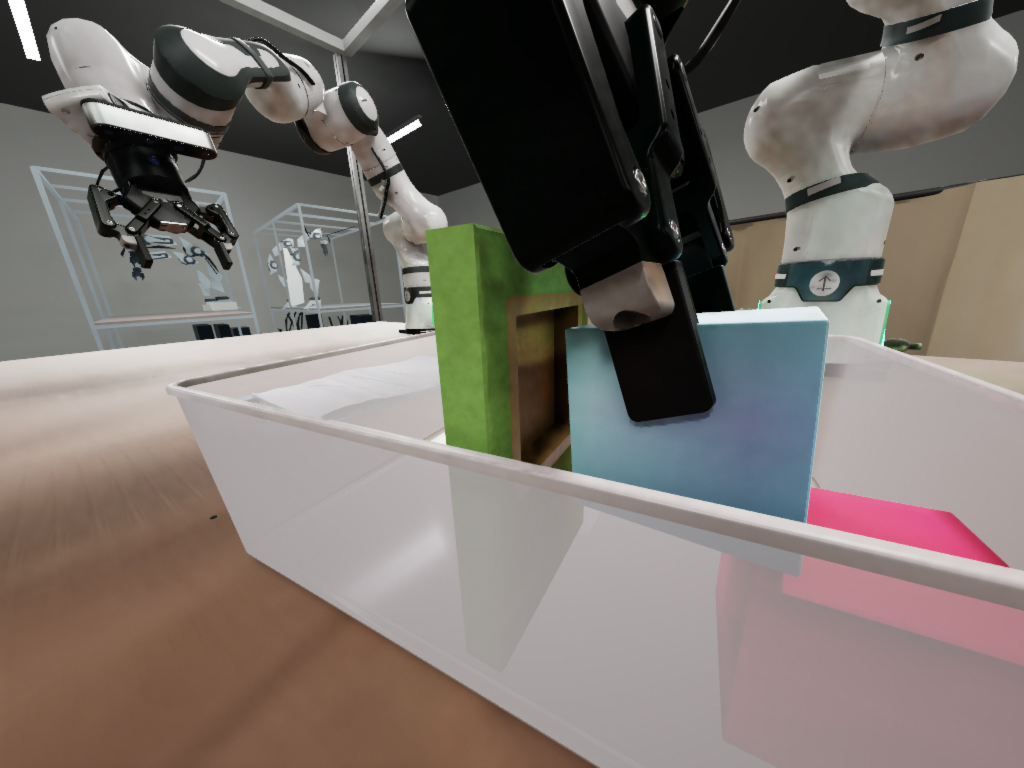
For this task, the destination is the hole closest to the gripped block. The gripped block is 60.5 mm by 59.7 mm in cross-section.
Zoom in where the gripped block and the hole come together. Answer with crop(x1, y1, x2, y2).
crop(350, 230, 830, 710)
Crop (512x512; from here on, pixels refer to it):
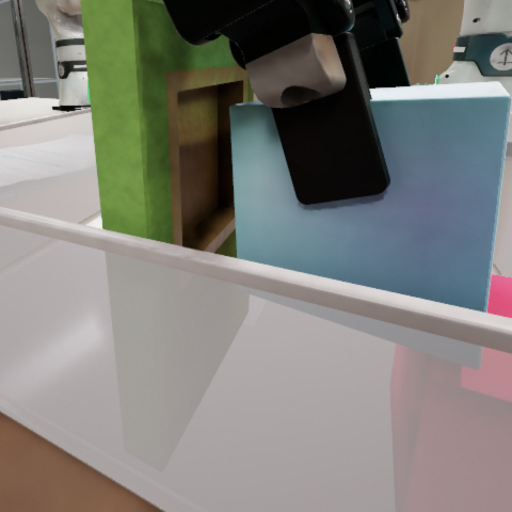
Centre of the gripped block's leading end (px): (273, 179)
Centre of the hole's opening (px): (217, 164)
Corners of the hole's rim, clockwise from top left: (177, 91), (243, 79), (241, 209), (183, 272)
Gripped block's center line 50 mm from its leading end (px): (440, 198)
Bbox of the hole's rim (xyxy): [177, 79, 243, 272]
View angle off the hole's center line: 68°
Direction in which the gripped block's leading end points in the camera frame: [-0.77, -0.08, 0.63]
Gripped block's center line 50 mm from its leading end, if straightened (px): (439, 199)
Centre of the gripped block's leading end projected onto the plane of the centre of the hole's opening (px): (218, 173)
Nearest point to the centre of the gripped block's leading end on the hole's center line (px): (273, 170)
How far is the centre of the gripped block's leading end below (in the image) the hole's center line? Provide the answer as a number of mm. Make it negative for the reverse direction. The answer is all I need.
+3
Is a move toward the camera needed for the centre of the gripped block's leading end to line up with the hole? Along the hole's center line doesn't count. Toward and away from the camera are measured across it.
Yes
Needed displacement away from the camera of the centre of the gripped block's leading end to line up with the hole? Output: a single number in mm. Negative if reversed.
-3
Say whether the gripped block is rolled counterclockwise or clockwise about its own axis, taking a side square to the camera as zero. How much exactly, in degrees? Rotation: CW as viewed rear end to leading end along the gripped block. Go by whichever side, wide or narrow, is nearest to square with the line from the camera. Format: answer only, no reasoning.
Counterclockwise, 17°
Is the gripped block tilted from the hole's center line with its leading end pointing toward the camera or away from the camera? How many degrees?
Away, 11°
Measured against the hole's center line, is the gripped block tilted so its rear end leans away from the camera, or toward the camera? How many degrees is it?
Toward, 11°
